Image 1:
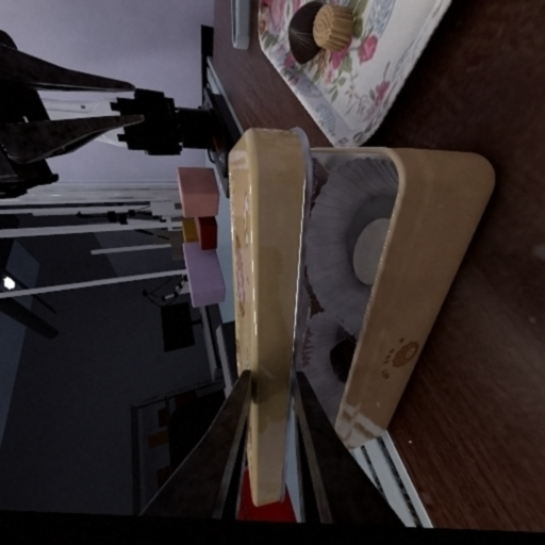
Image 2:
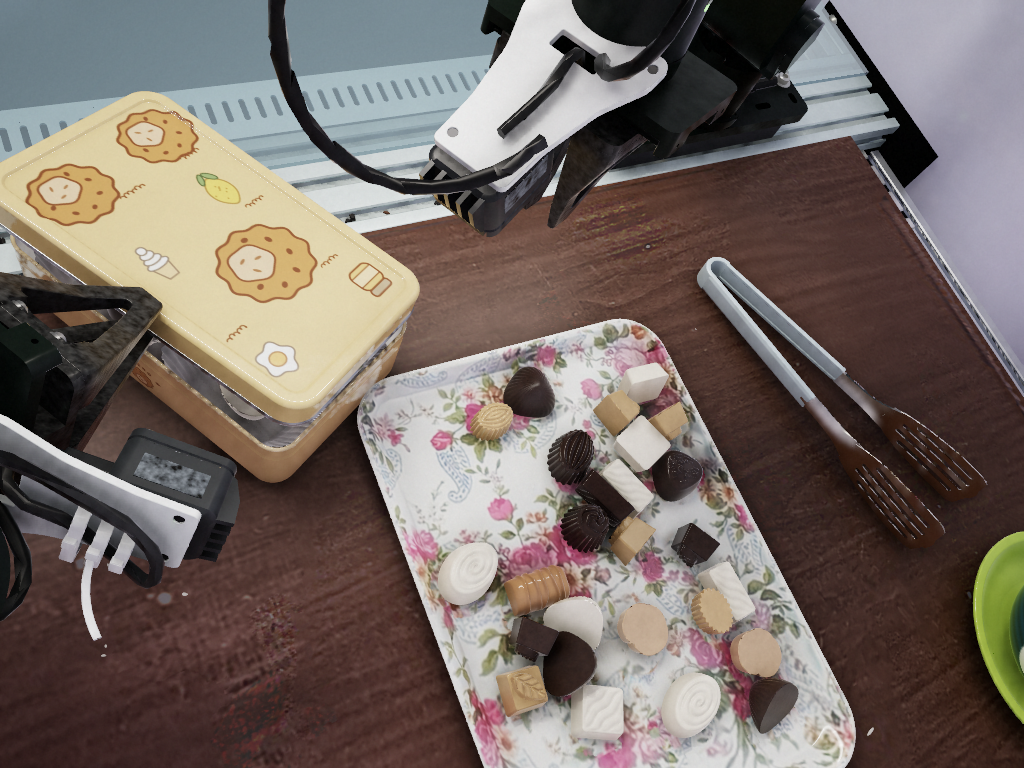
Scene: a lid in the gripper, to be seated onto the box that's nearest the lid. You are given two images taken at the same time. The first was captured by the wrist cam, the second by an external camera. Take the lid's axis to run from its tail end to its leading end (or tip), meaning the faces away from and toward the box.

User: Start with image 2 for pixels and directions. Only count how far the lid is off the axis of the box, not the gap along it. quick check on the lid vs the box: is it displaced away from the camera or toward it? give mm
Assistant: away from the camera, 1.1 mm
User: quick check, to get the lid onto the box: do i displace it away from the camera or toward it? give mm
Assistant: toward the camera, 1.1 mm
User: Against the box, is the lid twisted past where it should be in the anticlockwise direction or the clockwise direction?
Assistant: anticlockwise
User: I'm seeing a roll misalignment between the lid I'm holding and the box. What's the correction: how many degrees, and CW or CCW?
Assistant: 4° CW
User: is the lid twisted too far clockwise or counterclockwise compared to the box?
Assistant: counterclockwise
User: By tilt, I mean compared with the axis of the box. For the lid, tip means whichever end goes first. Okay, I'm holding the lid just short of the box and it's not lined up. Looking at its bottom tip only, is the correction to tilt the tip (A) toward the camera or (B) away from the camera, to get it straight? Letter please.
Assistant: B
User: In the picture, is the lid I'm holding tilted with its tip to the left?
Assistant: Yes
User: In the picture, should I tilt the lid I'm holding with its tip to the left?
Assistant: No
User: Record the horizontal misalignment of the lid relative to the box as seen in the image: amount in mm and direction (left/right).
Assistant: 1.0 mm left
